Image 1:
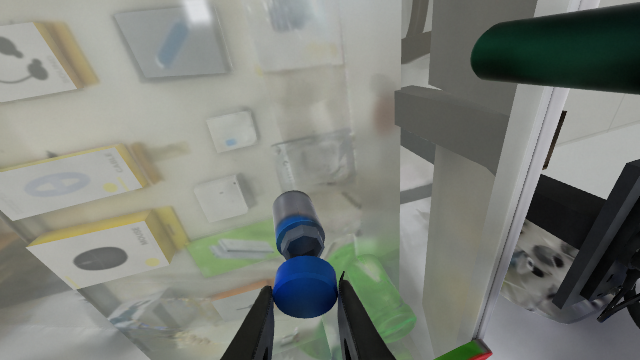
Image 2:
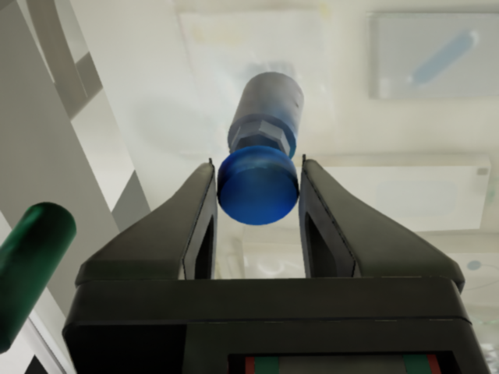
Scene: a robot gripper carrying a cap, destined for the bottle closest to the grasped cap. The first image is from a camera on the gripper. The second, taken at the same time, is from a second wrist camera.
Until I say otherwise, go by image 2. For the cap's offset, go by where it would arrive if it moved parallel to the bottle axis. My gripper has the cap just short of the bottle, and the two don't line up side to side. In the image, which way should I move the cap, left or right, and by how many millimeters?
Left, 1 mm
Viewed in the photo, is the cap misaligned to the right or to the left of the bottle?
Right
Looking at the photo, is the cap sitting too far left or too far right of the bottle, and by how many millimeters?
Too far right, 1 mm
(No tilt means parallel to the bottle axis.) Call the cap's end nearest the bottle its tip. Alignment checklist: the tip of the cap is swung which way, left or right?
left
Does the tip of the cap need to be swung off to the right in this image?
Yes.
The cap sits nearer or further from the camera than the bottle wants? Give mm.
Nearer, 2 mm.
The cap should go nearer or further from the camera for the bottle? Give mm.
Further, 2 mm.
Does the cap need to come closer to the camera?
No.
